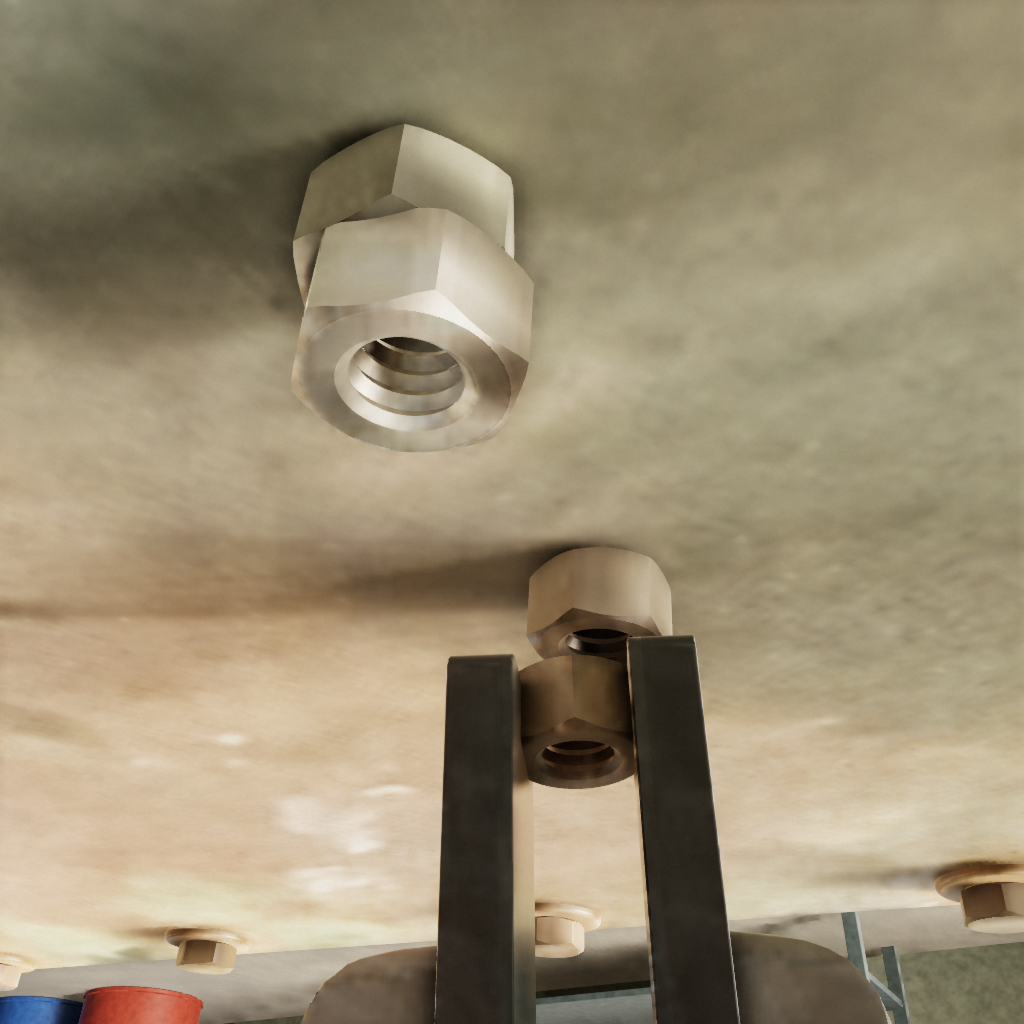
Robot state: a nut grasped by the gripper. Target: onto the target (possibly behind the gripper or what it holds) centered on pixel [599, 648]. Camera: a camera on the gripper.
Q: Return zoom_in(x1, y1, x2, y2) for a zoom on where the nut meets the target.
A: zoom_in(420, 570, 730, 880)
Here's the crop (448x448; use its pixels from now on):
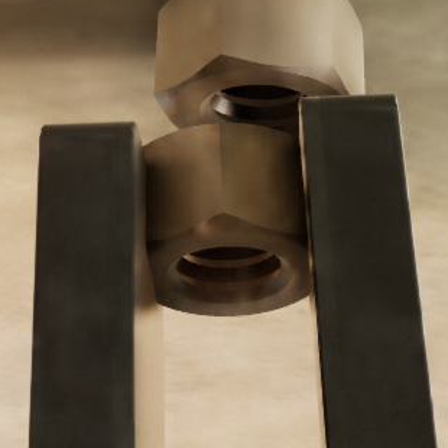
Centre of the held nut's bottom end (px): (224, 170)
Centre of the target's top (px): (259, 113)
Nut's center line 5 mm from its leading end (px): (226, 229)
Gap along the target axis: 3 mm
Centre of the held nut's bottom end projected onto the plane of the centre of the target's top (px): (225, 133)
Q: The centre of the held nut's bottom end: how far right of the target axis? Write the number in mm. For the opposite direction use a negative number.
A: -3
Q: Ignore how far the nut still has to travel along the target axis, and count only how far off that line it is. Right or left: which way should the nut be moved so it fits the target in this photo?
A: right
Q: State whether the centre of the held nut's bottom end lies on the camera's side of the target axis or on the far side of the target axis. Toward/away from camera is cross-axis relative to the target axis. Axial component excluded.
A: Far side
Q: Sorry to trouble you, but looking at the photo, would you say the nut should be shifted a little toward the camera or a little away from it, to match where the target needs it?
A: toward
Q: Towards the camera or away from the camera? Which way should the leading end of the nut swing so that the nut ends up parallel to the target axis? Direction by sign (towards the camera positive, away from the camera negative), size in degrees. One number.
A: 5
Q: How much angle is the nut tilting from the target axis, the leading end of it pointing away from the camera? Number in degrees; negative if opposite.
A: 5
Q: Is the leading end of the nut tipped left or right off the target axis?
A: Left
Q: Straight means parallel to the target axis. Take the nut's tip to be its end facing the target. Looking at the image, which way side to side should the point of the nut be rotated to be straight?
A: Right
